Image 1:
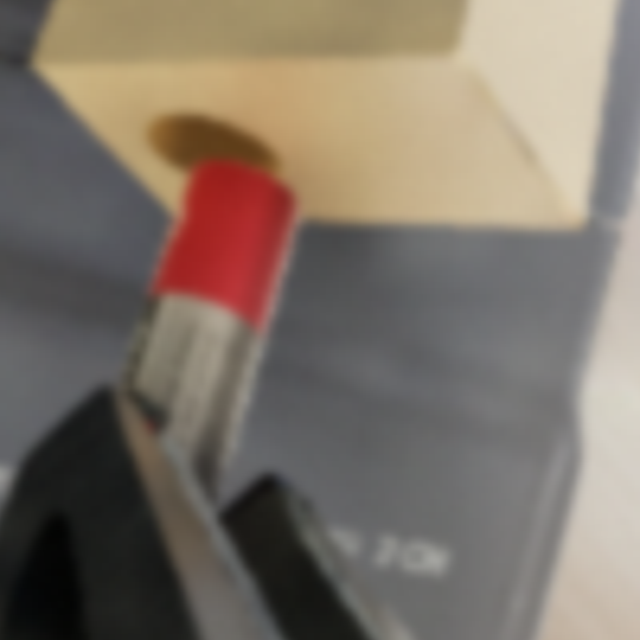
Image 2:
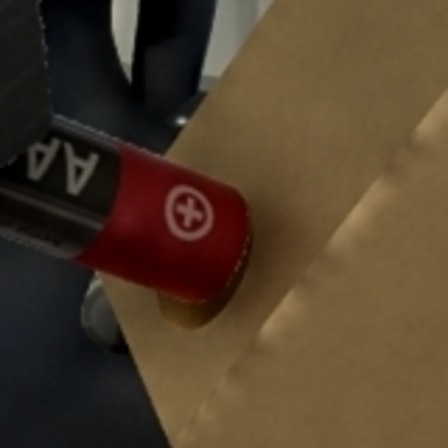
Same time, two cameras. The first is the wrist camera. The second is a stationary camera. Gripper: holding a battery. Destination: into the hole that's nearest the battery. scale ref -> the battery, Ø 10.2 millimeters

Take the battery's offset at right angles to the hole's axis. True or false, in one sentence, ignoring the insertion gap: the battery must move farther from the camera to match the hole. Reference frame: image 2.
True, it must move farther from the camera.

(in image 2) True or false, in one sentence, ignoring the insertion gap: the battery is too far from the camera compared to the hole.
False, it is not too far from the camera.

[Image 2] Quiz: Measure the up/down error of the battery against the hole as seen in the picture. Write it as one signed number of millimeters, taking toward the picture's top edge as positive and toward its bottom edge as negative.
+1 mm

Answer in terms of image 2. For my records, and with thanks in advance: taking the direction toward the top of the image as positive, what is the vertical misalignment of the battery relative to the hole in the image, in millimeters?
+1 mm

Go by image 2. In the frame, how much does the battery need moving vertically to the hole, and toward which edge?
1 mm, toward the bottom edge
